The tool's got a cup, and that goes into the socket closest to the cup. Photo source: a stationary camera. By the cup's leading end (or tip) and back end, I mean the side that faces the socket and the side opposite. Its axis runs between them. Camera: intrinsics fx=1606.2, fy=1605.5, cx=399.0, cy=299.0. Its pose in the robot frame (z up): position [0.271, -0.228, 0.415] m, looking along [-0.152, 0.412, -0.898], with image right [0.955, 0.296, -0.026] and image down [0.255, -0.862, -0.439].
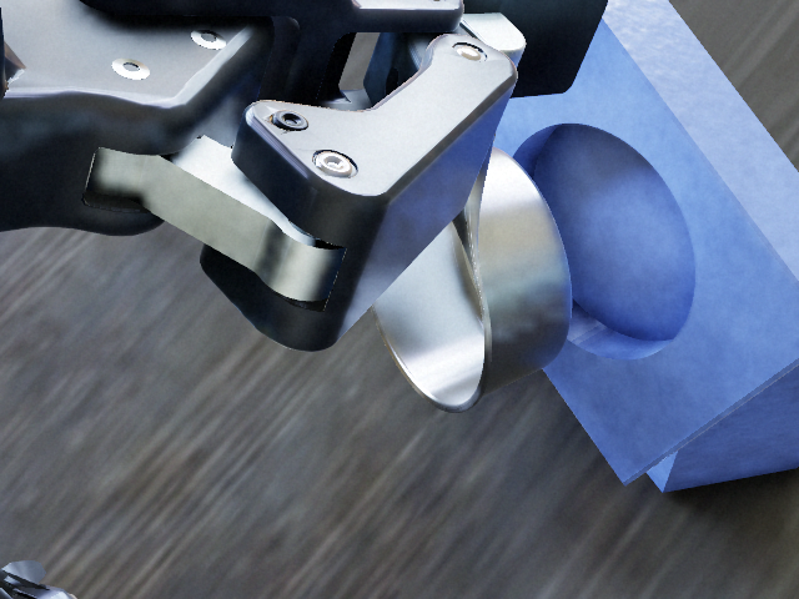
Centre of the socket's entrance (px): (592, 243)
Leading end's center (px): (509, 255)
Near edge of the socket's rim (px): (676, 201)
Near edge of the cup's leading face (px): (560, 223)
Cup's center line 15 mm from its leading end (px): (452, 273)
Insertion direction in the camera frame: [0.71, -0.35, 0.61]
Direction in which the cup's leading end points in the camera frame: [0.87, -0.28, 0.40]
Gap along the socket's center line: 9.3 mm
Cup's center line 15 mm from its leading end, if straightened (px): (464, 277)
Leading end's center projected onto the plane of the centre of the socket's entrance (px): (536, 241)
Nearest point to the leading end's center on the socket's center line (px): (565, 258)

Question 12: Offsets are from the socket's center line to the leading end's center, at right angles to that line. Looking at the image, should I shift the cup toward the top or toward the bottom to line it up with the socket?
Shift it toward the bottom of the image.

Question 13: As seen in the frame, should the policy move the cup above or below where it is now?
Below

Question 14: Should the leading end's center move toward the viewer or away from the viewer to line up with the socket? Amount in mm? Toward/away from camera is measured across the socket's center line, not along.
15.9 mm toward

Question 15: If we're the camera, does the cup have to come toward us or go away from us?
toward us

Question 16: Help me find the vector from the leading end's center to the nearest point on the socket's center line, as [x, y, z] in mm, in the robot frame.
[13.0, -2.7, 10.7]

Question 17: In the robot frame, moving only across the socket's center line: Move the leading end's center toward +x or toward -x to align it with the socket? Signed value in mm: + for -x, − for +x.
-13.0

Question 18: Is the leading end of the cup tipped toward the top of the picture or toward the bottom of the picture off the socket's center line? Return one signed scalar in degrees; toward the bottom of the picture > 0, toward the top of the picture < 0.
8

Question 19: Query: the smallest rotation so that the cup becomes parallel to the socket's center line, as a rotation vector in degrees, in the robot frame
[-4, 9, 12]

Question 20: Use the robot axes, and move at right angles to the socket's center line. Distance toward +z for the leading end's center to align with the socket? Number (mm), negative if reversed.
10.7

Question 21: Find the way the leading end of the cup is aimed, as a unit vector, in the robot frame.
[0.70, 0.67, -0.26]

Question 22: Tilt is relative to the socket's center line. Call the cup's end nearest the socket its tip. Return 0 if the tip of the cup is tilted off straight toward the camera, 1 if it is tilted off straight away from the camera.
0

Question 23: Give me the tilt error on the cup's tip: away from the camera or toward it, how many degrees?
Toward the camera, 13°
